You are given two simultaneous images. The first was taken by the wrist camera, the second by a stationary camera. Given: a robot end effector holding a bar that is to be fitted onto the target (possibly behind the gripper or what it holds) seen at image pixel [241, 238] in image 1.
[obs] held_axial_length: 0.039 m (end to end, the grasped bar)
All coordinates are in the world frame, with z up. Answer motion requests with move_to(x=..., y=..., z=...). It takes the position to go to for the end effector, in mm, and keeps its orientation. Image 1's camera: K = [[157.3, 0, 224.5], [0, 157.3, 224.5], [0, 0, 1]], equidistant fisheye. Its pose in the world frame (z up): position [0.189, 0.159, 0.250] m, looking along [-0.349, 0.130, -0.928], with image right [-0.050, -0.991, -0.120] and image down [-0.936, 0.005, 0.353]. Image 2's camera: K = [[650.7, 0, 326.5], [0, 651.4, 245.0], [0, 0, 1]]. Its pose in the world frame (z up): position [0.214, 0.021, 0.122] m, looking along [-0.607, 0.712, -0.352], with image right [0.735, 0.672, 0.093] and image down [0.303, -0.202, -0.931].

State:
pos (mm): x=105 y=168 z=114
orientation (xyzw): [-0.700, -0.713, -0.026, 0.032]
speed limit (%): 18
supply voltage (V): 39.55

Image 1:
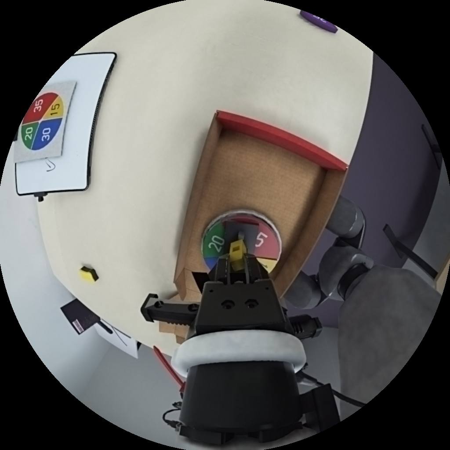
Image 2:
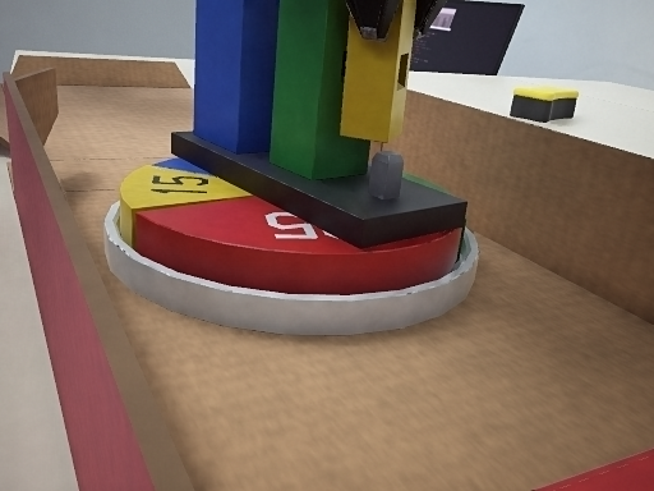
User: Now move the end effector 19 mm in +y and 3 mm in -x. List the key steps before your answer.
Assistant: Now at x=105 y=168 z=114
Move by x=-3 y=19 z=0
x: 105 - 3 = 102
y: 168 + 19 = 187
z: 114 + 0 = 114
Answer: move_to(x=102, y=187, z=114)
